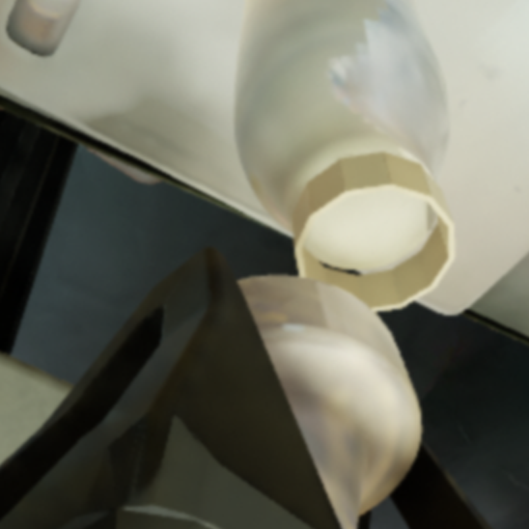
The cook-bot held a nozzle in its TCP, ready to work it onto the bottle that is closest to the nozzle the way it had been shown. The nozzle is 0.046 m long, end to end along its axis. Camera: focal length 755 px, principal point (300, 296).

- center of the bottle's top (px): (375, 253)
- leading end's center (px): (277, 377)
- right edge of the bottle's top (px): (456, 242)
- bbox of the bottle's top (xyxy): [297, 186, 453, 312]
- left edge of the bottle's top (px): (295, 264)
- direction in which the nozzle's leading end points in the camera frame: [-0.09, -0.52, 0.85]
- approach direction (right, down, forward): [-0.06, -0.66, 0.75]
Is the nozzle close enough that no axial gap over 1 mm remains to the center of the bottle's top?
no
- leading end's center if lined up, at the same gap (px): (411, 423)
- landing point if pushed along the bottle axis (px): (269, 208)
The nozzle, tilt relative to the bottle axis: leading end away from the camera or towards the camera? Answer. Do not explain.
away
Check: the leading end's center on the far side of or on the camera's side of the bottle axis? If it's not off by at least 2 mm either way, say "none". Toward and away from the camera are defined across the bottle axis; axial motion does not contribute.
camera's side
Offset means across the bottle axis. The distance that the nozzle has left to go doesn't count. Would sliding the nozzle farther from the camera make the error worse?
No
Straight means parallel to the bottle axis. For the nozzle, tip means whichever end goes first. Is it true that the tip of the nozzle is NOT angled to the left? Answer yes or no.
no
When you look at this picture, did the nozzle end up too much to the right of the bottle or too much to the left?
left
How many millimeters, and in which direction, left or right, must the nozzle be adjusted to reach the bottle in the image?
23 mm, right
